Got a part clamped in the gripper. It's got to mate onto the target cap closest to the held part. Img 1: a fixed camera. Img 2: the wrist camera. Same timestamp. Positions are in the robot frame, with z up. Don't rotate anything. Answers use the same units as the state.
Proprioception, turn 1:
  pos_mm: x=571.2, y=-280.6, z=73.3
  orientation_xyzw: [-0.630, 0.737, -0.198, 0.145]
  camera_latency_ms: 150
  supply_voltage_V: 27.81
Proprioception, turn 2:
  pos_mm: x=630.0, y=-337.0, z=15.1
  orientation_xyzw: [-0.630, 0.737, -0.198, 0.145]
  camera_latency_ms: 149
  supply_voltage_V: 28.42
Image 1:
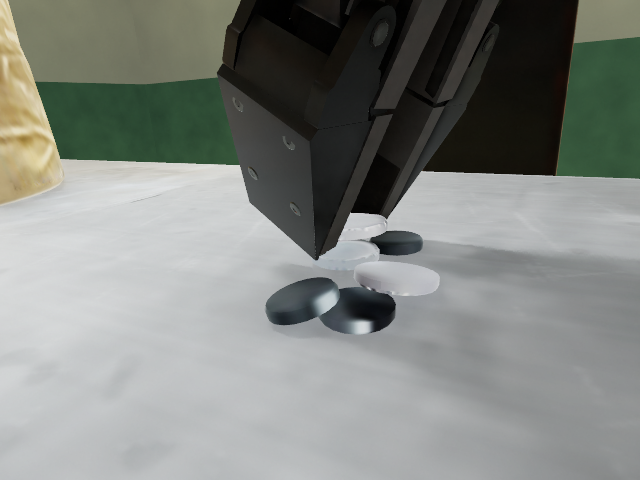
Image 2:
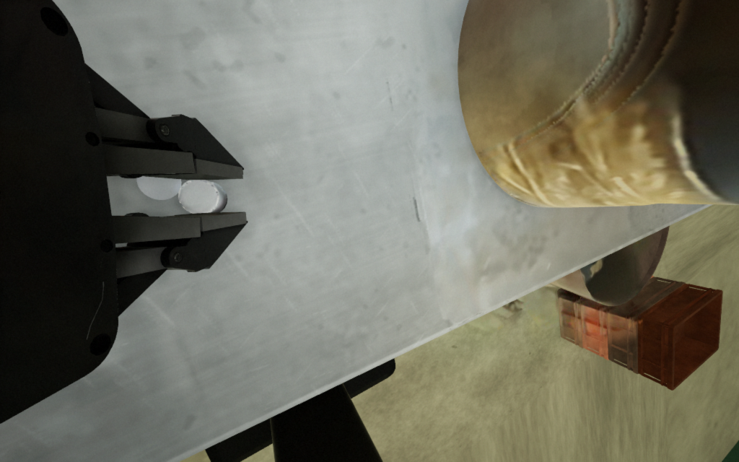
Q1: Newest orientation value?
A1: [-0.630, 0.737, -0.198, 0.145]
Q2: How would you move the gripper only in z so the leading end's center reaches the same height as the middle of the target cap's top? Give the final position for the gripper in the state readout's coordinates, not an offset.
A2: x=630.0, y=-337.0, z=9.0
